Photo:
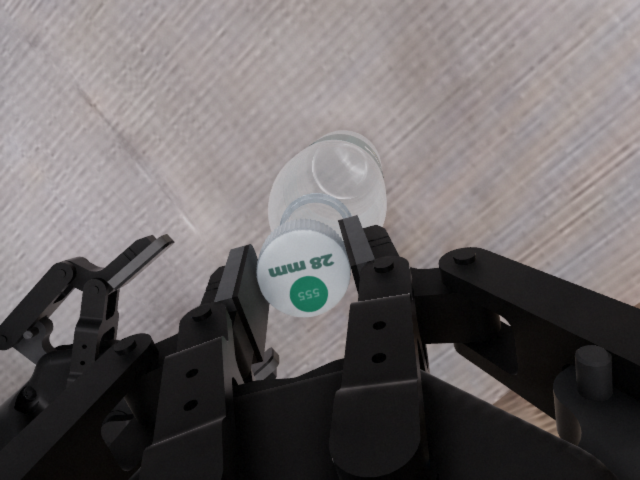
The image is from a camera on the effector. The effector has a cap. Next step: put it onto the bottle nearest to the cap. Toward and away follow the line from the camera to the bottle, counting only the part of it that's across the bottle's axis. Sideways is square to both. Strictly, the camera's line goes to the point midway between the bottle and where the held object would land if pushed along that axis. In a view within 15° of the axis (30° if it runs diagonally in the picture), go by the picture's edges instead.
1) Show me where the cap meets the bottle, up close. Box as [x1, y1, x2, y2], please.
[220, 210, 360, 350]
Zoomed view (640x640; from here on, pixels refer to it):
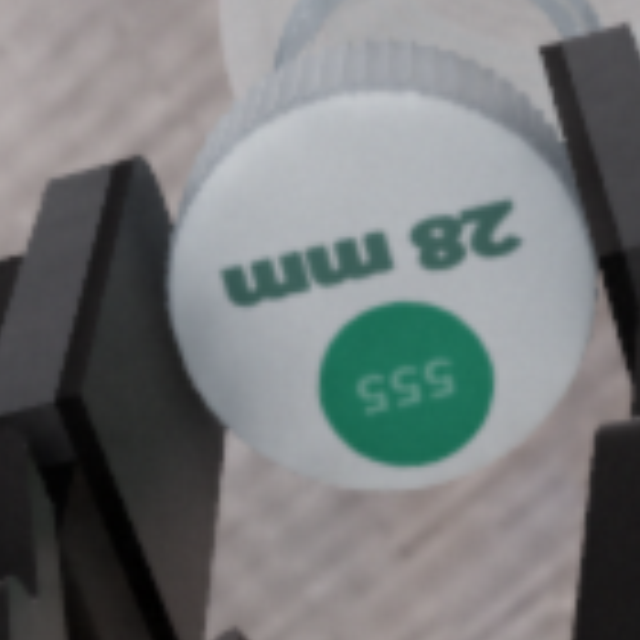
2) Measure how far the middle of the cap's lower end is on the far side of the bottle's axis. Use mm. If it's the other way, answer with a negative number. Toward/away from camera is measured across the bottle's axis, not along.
+1.8
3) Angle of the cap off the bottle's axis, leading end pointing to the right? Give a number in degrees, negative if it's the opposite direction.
-6
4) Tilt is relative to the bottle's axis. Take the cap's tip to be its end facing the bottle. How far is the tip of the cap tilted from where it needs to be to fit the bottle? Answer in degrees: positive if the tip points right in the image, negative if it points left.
-6°
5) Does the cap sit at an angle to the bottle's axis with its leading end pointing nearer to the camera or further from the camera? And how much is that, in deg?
3° further
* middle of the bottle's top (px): (423, 146)
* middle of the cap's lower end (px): (384, 237)
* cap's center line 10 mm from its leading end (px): (382, 278)
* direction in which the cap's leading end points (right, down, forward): [-0.01, -0.24, 0.97]
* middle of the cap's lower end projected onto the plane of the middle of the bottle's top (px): (418, 166)
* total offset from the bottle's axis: 1.9 mm
